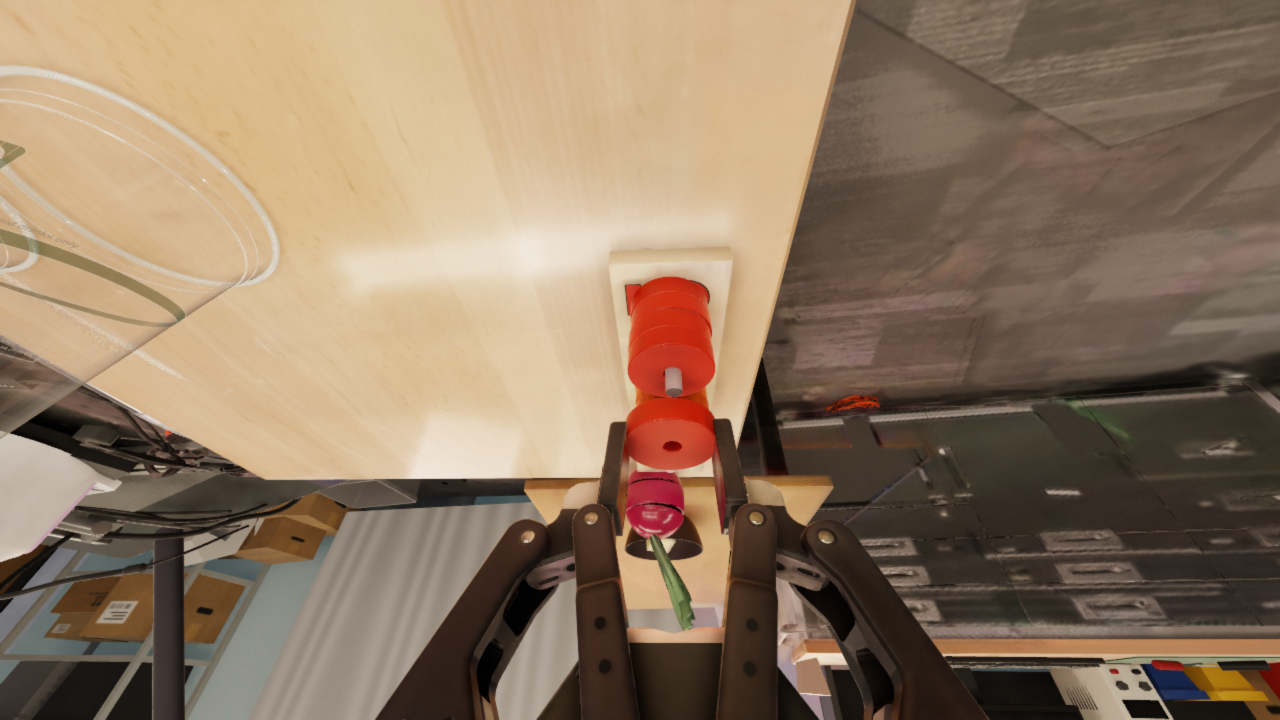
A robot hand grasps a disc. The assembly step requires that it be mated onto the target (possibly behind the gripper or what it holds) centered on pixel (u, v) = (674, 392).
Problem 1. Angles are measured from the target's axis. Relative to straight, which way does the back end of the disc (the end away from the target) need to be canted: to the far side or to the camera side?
Far side
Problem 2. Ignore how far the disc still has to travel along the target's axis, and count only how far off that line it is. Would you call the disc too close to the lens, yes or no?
No
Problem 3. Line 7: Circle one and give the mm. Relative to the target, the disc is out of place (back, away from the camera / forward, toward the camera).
Back, away from the camera, 10 mm
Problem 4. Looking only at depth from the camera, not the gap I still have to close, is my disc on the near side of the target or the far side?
It's on the far side.
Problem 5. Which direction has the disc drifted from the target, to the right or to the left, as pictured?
It has drifted to the left.
